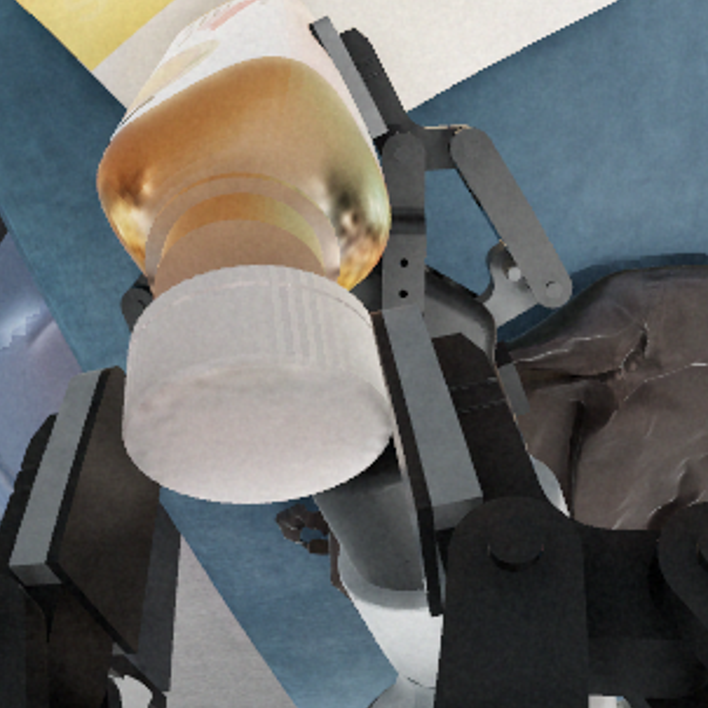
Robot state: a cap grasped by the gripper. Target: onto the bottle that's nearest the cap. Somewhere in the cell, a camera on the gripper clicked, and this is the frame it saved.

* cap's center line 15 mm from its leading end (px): [258, 435]
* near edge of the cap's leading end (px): [259, 263]
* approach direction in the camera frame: [-0.04, -0.66, 0.75]
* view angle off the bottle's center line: 35°
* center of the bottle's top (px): [239, 297]
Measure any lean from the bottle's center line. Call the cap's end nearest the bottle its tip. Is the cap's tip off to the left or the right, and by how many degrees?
The left, 4°
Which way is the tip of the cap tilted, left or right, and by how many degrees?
Left, 4 degrees
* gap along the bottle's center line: 19 mm
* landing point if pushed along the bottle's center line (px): [254, 287]
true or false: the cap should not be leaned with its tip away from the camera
false
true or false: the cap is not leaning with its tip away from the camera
true
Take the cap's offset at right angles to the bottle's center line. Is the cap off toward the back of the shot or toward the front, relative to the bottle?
Toward the front
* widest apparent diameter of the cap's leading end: 247 px
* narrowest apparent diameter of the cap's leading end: 156 px
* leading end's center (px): [253, 354]
